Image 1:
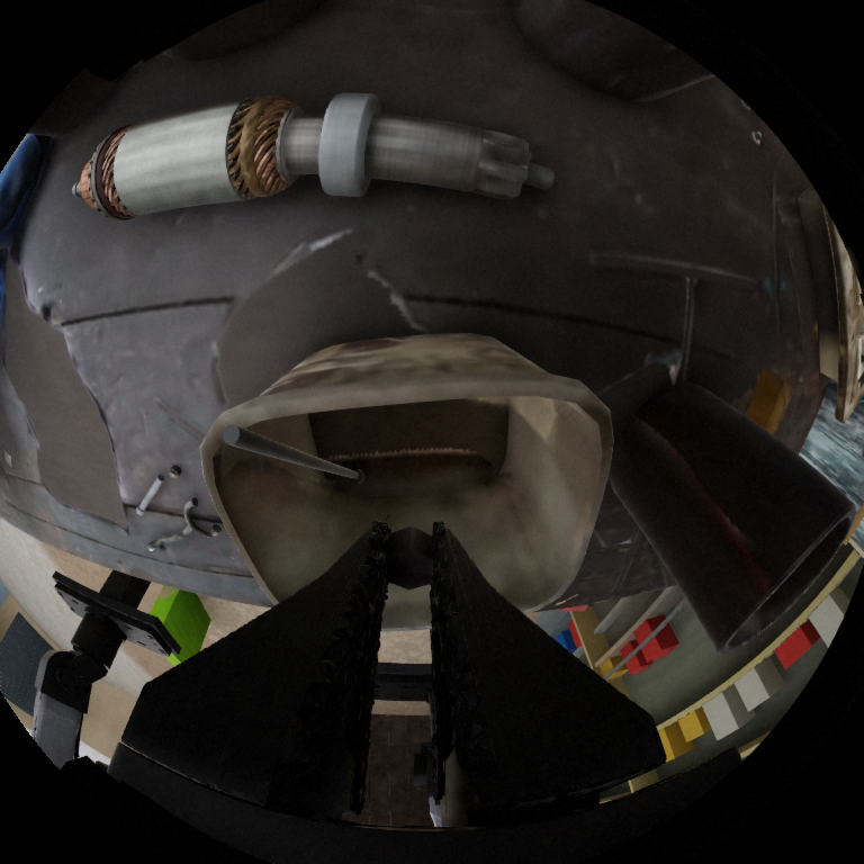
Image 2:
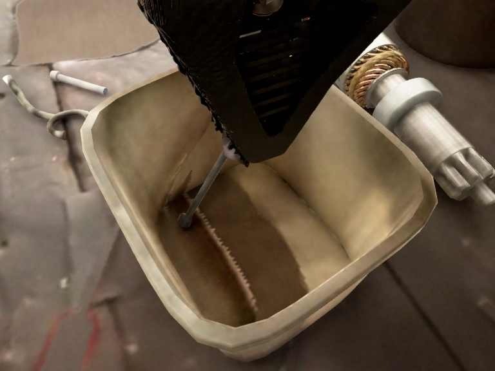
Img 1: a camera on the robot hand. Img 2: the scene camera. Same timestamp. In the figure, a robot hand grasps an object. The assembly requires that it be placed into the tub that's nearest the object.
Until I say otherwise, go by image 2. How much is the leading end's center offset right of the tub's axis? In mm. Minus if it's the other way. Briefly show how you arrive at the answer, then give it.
Leading end at (246,147), tub at (245,151)
Gap along the axis ≈ 0.8 mm
Pushed straight in, it lands at (246,148)
Its miss has a component of 1.5 px right
Scale that way ≈ 2.68 px/mm
Offset = 1.5 / 2.68 = 0.6 mm
Final answer: 0.6
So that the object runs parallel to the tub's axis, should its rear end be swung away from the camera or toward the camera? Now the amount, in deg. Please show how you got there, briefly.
If it were straight, the object would be seen about 40° from end-on
It's seen about 44° from end-on
Its rear end leans 44 - 40 = 4° away from the camera, so its leading end points toward the camera
Final answer: 4° toward
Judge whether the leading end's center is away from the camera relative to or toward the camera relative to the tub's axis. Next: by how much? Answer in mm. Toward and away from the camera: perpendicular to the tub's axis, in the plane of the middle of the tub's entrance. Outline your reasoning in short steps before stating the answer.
Image 2: leading end at (246,147), tub at (245,151)
Image 1: leading end at (410,547), tub at (413,548)
Let g be the gap along the axis, d the offset away from image 2's camera, and s the offset to the right in image 2
s ≈ 0.5 mm
In image 2 it looks 1.5 mm out along the axis: 0.64 g + 0.77 d = 1.5
In image 1 it looks -0.1 mm out along the axis: 0.74 g - 0.31 d - 0.6 s = -0.1
Solving: g = 0.8 mm, d = 1.3 mm
Final answer: 1.3 mm away
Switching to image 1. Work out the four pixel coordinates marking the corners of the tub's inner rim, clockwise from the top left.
(191,425), (615,389), (558,605), (293,625)
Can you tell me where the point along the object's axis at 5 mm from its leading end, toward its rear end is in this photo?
(409,560)
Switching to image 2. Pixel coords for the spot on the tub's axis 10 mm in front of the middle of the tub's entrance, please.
(244,132)
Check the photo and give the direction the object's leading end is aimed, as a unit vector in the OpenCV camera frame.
[0.04, 0.62, 0.78]
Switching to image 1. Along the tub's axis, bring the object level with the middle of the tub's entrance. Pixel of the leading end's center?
(410,545)
